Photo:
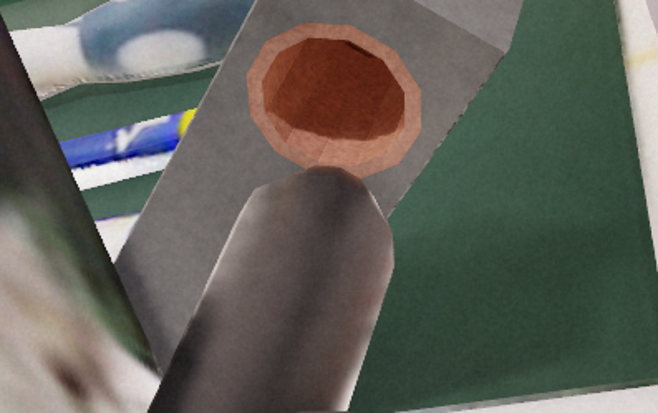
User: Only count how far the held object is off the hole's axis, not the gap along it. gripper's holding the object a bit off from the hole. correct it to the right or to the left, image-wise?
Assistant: to the left

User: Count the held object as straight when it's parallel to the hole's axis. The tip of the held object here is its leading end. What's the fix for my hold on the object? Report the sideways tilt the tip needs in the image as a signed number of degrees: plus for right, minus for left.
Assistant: 1.5°

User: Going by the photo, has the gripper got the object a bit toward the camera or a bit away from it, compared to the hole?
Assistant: A bit away from the camera, 3.2 mm.
